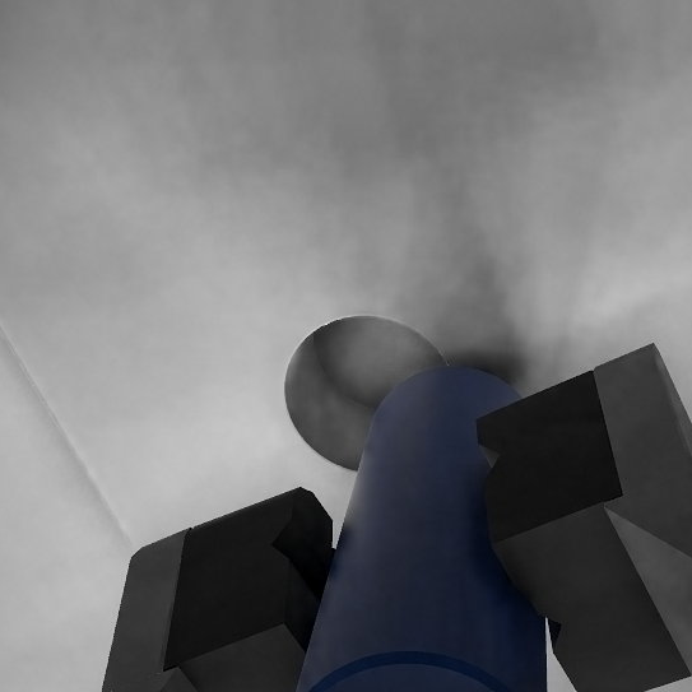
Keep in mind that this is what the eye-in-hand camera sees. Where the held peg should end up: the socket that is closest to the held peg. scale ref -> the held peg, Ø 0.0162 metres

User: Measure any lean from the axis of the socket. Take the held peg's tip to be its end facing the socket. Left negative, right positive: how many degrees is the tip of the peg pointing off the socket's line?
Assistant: -2°
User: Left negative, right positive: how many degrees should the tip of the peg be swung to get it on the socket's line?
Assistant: 2°
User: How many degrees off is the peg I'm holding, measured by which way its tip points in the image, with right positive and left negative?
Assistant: -2°
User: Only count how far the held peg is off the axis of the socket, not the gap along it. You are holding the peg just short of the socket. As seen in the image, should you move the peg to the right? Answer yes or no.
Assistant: No
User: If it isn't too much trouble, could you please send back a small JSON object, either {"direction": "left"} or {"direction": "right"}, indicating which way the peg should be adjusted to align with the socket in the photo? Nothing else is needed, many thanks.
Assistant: {"direction": "left"}
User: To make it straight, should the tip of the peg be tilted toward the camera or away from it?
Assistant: The tip should be tilted 5° toward the camera.
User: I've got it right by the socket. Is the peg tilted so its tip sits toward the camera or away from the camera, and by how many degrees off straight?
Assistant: Tip away from the camera, 5°
